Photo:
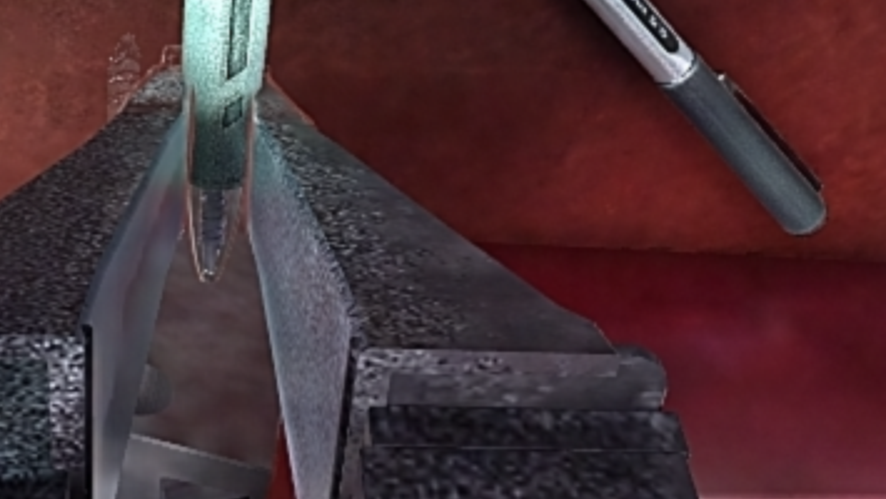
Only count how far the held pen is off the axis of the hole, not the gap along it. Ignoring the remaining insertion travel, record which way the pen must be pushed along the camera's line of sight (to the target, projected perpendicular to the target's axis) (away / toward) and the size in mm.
Away, 0.9 mm
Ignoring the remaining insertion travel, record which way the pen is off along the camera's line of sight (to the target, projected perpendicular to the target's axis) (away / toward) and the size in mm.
Toward, 0.9 mm
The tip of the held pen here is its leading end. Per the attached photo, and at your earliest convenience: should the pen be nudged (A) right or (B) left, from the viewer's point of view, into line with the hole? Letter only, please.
B
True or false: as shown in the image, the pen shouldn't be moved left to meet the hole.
False
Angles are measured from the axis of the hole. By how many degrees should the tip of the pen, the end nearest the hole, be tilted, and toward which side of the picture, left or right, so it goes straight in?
9° to the left
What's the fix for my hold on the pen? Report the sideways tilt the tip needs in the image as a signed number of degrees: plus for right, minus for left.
-9°
